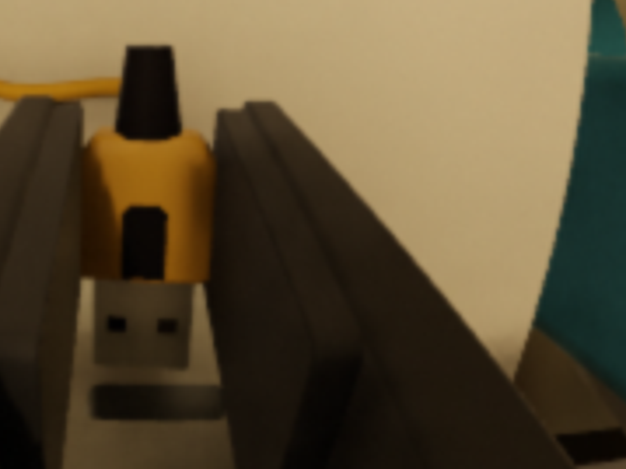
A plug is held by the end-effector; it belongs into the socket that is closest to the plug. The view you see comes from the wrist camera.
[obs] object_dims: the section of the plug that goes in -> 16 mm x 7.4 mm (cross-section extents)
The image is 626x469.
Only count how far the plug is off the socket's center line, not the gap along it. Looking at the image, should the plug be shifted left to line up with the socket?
No
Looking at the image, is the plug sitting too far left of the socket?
Yes
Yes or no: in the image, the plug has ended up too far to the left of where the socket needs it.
Yes
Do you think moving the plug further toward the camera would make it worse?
No
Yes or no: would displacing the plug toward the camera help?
Yes
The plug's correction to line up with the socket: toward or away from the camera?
Toward
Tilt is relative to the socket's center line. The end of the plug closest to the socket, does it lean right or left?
It leans left.
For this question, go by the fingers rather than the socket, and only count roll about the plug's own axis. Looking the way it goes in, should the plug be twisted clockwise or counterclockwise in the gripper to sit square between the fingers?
It should be twisted counterclockwise in the gripper.
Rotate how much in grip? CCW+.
+6°
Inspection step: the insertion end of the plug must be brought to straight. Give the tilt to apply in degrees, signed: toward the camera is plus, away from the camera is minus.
3°
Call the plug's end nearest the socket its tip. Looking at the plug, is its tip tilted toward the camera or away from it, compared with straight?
away
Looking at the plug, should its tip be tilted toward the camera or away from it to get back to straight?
toward
